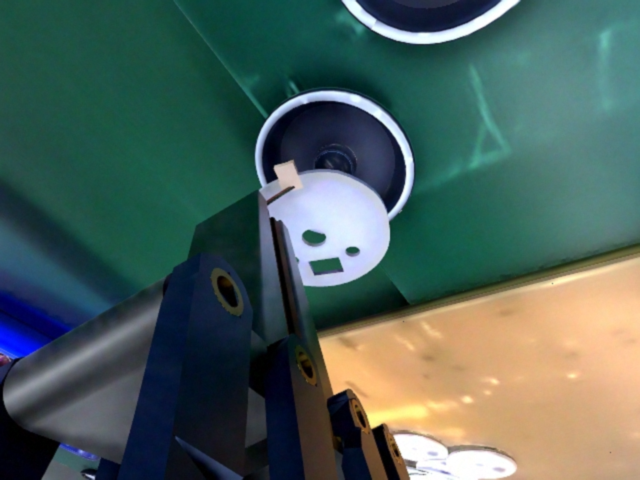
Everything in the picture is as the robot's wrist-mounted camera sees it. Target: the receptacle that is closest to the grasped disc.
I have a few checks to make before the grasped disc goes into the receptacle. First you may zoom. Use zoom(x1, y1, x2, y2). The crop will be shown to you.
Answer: zoom(170, 30, 520, 380)
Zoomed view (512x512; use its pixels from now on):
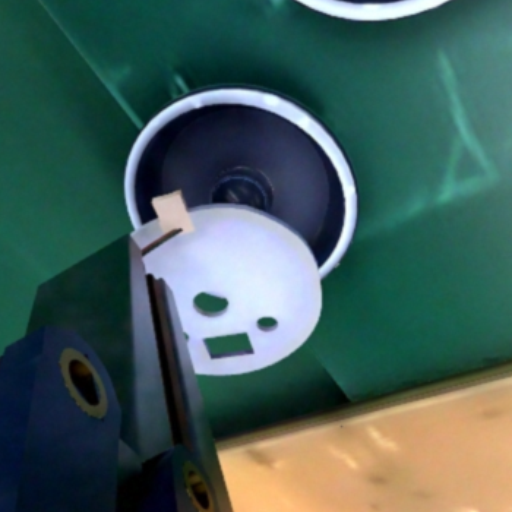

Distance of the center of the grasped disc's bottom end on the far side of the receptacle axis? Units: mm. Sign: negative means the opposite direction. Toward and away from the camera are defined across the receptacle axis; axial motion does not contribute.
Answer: 6

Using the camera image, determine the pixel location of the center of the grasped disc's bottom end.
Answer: x=207, y=294

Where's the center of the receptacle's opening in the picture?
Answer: x=236, y=210

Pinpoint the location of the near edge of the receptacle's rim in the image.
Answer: x=273, y=111

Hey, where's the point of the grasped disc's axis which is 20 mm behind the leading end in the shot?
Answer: x=198, y=357

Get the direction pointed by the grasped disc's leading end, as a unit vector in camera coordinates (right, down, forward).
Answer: [0.08, -0.70, 0.71]

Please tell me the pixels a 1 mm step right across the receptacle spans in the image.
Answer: 3.6

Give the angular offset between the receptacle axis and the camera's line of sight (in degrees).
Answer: 31.9°

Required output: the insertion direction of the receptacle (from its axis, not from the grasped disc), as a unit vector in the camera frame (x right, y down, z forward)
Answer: [0.22, -0.64, 0.74]

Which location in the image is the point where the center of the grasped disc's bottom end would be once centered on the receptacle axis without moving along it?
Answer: x=211, y=275

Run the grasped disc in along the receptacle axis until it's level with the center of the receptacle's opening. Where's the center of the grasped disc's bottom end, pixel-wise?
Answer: x=232, y=228
